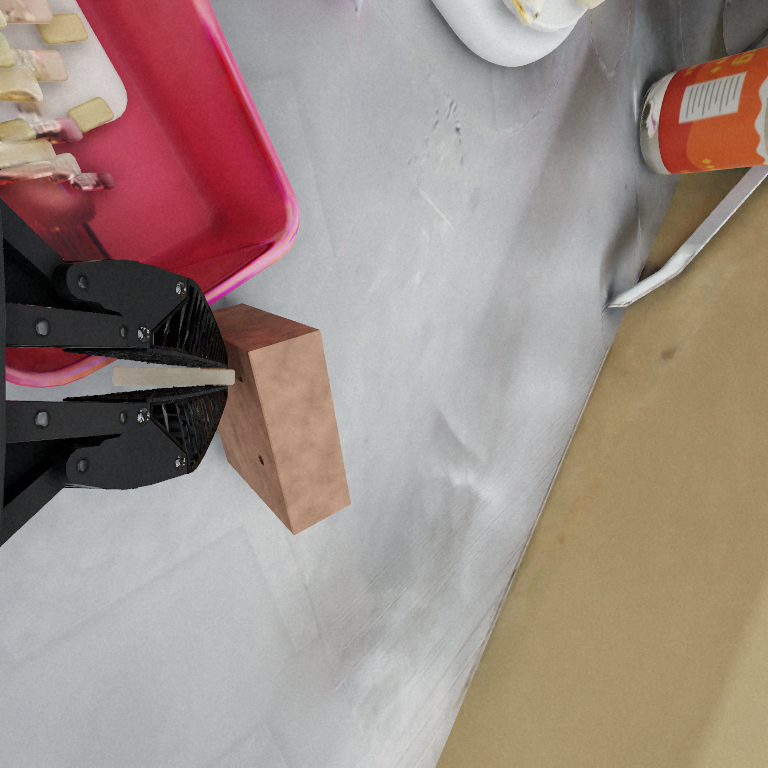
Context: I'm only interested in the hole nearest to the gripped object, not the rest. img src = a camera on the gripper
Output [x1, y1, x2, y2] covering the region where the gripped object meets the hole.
[150, 350, 250, 450]
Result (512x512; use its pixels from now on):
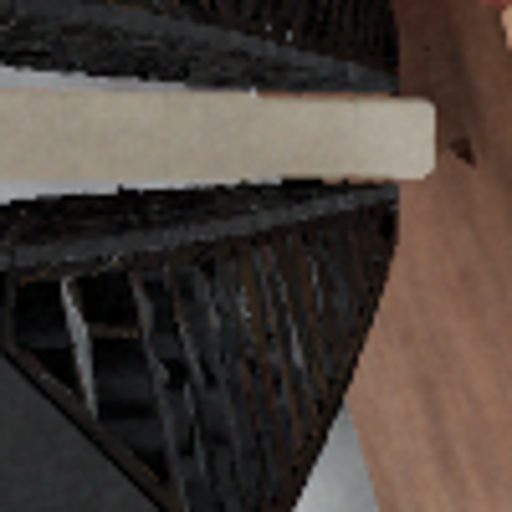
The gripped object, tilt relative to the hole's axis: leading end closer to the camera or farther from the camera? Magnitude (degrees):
Farther, 2 degrees
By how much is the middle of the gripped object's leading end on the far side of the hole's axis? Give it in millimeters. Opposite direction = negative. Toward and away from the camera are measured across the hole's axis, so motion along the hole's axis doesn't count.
6
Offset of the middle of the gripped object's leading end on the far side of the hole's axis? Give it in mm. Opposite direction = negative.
6
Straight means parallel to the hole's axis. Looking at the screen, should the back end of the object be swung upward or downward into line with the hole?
downward
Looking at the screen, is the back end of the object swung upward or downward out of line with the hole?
upward
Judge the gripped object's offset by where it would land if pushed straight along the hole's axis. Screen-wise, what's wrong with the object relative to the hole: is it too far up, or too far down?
It's too far down on the screen.
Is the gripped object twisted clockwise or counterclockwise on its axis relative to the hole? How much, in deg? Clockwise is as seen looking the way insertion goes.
Unclear from this view: probably between 2 degrees clockwise and 26 degrees counterclockwise. A closer look or another angle would help.
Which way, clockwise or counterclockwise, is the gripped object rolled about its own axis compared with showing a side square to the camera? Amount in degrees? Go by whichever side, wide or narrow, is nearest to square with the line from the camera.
Unclear from this view: probably between 22 degrees clockwise and 6 degrees counterclockwise. A closer look or another angle would help.
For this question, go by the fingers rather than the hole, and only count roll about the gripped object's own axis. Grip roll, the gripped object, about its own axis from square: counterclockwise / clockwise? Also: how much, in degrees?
Can't tell exactly from this view: probably between 9 degrees clockwise and 20 degrees counterclockwise. A closer look or another angle would help.
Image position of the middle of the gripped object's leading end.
(430, 137)
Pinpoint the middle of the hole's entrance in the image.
(449, 106)
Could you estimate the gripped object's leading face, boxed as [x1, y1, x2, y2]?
[424, 99, 436, 176]
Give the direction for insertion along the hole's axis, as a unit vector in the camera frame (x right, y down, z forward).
[0.79, -0.33, 0.52]
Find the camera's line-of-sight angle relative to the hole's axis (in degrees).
75 degrees
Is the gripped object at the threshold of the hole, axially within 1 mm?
Yes
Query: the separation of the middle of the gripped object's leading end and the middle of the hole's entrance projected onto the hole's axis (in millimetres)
1 mm
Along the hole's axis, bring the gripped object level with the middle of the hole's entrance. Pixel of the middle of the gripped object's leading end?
(439, 134)
